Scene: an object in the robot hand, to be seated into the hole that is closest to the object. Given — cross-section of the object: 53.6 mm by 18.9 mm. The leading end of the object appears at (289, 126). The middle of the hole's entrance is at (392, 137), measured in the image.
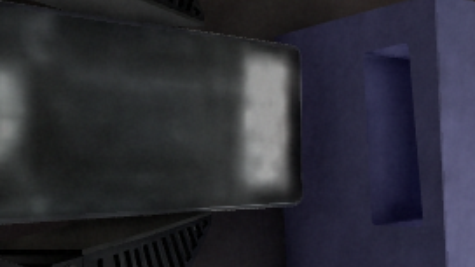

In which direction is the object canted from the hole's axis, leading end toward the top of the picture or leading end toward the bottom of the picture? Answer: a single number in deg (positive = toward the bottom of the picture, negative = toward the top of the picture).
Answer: +1

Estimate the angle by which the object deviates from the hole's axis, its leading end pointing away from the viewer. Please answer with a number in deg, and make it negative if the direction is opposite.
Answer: 0

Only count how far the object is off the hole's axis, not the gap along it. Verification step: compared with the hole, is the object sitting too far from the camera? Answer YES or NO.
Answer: YES

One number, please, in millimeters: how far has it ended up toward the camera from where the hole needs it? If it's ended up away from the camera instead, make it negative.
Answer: -33.2 mm

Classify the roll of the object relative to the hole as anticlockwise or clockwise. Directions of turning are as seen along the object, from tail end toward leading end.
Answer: Clockwise

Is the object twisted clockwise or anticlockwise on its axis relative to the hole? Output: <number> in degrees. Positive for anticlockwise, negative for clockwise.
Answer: -5

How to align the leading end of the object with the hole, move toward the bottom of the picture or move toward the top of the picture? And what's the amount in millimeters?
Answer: Down, 3.3 mm

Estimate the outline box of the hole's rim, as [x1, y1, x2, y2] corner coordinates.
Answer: [363, 45, 422, 227]

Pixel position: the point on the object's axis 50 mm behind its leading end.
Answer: (145, 119)

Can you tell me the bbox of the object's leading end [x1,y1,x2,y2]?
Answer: [272, 48, 305, 203]

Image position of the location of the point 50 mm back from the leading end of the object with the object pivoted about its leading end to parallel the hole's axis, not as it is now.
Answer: (145, 123)

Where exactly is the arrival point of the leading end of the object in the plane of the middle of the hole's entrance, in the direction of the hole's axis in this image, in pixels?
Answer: (328, 126)
